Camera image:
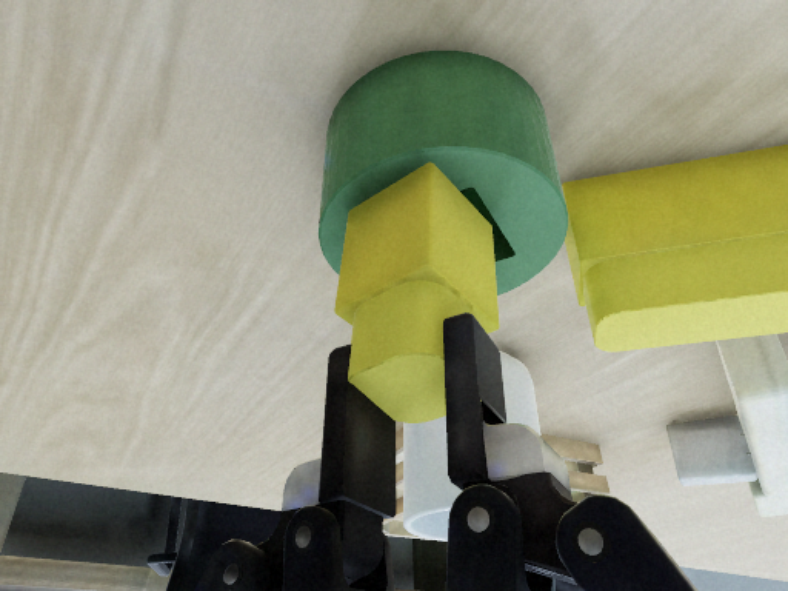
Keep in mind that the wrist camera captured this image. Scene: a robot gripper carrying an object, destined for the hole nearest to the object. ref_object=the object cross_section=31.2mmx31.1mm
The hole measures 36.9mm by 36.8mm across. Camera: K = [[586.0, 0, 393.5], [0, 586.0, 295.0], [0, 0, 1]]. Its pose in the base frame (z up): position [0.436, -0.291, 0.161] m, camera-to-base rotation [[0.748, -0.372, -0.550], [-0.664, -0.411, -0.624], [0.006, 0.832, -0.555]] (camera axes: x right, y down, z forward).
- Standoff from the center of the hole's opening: 0.20 cm
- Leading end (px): [420, 219]
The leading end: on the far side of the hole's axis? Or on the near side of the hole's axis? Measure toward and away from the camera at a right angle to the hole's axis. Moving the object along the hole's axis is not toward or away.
Near side
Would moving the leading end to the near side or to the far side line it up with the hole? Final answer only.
Far side
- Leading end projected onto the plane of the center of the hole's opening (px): [420, 214]
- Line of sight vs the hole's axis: 51 degrees
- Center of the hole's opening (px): [442, 241]
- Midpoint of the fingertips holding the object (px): [413, 347]
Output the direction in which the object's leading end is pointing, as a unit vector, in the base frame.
[-0.02, -0.11, -0.99]
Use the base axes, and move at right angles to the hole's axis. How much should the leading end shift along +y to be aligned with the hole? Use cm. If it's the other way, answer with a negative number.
-1.48
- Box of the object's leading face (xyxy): [346, 159, 493, 268]
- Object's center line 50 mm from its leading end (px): [415, 361]
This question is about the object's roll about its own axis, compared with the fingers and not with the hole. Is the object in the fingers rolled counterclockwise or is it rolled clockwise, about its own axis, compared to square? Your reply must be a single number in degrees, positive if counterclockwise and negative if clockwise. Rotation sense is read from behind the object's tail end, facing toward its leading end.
11
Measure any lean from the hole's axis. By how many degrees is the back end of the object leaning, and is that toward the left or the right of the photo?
3°, toward the left.
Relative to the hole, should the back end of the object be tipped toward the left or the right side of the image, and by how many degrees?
Toward the right side, 3 degrees
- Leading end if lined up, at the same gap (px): [442, 246]
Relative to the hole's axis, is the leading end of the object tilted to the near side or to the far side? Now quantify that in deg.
Far side, 6 degrees
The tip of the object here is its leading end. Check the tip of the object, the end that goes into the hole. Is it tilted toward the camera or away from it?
Away from it
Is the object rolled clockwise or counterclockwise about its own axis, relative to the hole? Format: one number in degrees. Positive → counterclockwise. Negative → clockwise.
11
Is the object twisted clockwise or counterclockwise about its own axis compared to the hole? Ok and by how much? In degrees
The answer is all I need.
Counterclockwise, 11 degrees
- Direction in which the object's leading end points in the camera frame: [0.05, -0.77, 0.63]
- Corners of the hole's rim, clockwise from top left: [362, 227], [473, 185], [516, 255], [417, 286]
